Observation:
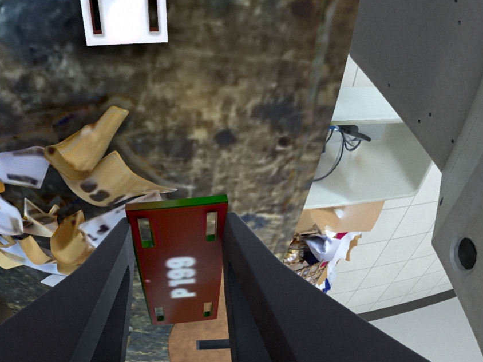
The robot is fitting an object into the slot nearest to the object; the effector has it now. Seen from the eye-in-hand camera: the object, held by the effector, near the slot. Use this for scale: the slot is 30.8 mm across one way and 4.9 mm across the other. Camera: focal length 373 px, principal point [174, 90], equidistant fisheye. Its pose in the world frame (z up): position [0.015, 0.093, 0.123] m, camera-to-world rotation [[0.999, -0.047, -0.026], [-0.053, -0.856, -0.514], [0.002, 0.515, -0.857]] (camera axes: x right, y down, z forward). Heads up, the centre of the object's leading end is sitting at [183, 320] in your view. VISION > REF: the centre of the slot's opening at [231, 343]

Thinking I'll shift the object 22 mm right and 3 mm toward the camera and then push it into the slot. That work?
No. Turn the object 6 degrees clockwise, as seen from its rear end. Then make that move, and guide it straight in.

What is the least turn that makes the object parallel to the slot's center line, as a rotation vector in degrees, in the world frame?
[0, 0, 1]

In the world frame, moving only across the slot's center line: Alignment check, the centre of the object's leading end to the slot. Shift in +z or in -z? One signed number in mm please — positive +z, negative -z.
4

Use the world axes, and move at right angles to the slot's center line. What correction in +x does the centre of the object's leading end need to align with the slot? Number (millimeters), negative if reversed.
22

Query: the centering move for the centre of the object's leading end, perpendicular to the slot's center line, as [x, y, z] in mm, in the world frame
[21.7, 0.1, 4.5]
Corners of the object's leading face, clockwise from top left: [151, 320], [216, 313], [216, 318], [151, 325]
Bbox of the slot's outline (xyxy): [199, 336, 263, 349]
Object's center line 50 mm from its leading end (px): [180, 261]
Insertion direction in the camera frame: [0.06, 0.86, 0.51]
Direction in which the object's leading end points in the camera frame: [0.04, 0.86, 0.51]
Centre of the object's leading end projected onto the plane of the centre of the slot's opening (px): [185, 337]
